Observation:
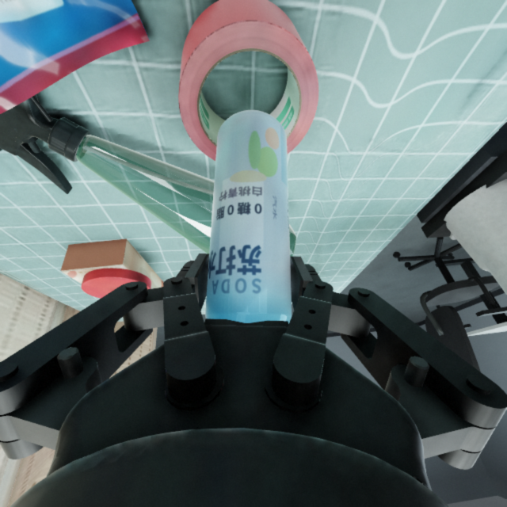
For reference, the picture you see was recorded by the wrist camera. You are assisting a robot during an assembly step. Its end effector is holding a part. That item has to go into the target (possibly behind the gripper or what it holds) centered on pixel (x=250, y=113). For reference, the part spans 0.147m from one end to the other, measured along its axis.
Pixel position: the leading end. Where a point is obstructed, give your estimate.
(252, 133)
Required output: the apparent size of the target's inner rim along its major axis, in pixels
106 px
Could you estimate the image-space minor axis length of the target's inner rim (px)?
99 px
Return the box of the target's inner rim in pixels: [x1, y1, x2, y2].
[199, 51, 299, 155]
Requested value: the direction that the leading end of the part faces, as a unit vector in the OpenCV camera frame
[0.02, -0.96, 0.28]
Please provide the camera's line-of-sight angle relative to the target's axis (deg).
30°
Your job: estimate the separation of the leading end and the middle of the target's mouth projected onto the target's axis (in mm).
9 mm
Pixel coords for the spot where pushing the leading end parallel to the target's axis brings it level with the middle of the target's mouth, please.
(250, 126)
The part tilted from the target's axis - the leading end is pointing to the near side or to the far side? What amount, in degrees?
Near side, 13°
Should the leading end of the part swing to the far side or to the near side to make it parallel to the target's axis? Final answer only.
Far side
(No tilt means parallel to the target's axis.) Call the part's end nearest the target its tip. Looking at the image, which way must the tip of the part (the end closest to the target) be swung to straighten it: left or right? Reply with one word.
left
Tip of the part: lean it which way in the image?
Left
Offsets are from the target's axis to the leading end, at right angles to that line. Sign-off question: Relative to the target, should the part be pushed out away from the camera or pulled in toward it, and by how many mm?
In toward the camera, 10 mm
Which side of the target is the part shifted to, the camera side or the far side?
The far side, 10 mm.
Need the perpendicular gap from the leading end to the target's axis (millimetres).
10 mm
